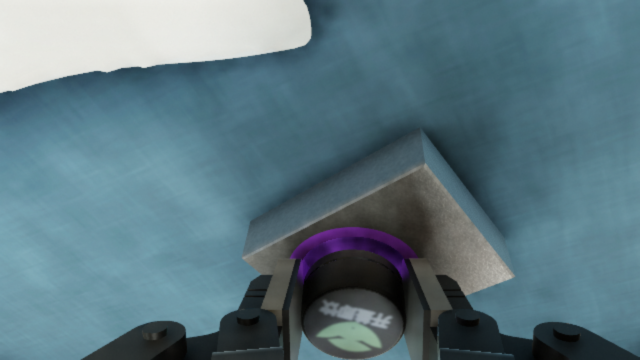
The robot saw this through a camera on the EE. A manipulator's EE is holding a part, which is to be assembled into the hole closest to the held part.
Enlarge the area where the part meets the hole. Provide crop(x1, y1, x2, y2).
crop(270, 160, 470, 360)
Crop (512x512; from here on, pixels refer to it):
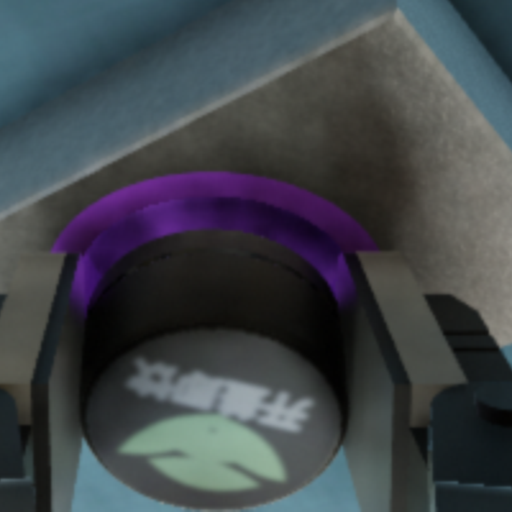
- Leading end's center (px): [213, 327]
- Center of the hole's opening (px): [215, 294]
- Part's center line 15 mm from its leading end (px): [212, 423]
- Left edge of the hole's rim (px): [76, 289]
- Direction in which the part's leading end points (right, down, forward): [0.06, -0.52, 0.86]
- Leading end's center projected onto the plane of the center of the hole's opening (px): [213, 294]
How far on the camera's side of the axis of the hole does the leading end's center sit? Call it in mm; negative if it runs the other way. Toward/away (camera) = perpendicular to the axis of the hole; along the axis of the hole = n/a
0.0
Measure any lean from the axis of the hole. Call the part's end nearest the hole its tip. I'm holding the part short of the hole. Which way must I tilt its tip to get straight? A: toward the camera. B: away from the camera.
A
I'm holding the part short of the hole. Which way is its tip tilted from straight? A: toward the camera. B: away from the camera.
B
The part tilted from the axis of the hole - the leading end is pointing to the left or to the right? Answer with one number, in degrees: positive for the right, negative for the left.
-1
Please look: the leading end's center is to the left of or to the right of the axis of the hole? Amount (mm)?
Left, 0.2 mm
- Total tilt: 9 degrees
